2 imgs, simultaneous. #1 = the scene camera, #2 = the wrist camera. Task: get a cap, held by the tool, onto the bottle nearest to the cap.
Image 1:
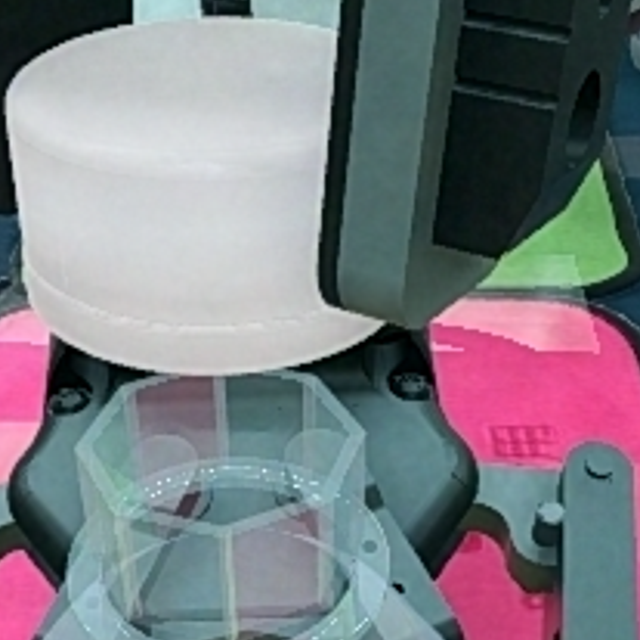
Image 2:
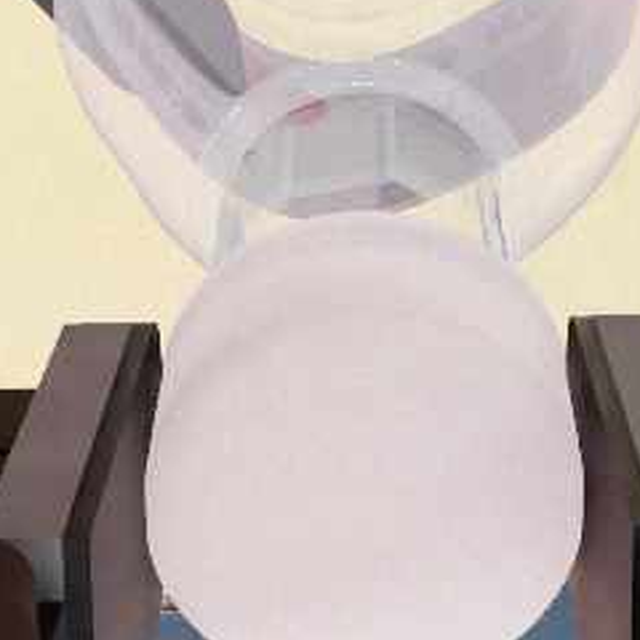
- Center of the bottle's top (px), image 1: (221, 438)
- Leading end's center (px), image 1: (218, 275)
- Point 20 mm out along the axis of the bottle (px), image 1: (207, 244)
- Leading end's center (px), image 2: (365, 392)
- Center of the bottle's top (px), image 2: (365, 299)
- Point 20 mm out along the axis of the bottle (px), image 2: (367, 437)
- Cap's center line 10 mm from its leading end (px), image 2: (365, 464)
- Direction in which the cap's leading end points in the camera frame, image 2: [-0.04, -0.36, 0.93]
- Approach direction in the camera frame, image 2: [-0.05, -0.40, 0.92]
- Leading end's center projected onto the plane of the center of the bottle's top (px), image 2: (364, 284)
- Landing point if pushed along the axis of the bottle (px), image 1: (228, 429)

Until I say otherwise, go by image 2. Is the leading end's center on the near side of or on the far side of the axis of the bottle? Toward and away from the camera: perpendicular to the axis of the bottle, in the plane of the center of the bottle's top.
Near side

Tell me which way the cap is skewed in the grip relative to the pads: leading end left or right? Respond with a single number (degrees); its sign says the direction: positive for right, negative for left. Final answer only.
0
